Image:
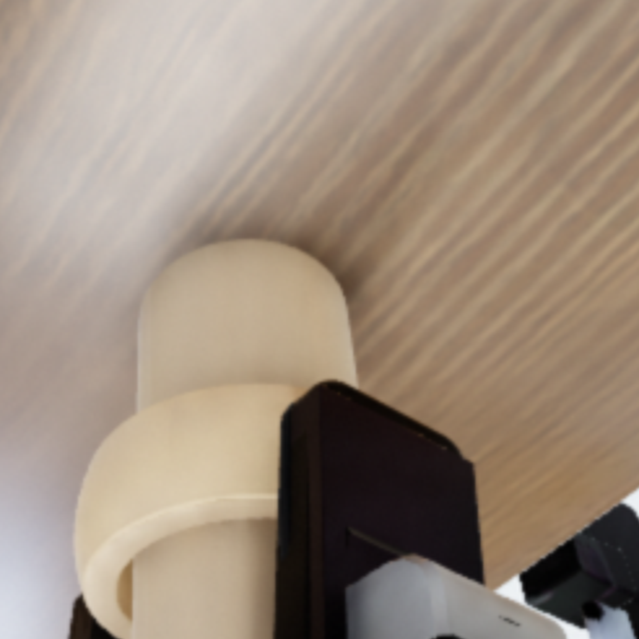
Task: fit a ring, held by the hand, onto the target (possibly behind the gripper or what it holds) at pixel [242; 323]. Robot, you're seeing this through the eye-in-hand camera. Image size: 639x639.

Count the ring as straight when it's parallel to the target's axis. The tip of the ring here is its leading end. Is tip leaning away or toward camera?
toward

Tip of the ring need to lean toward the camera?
No
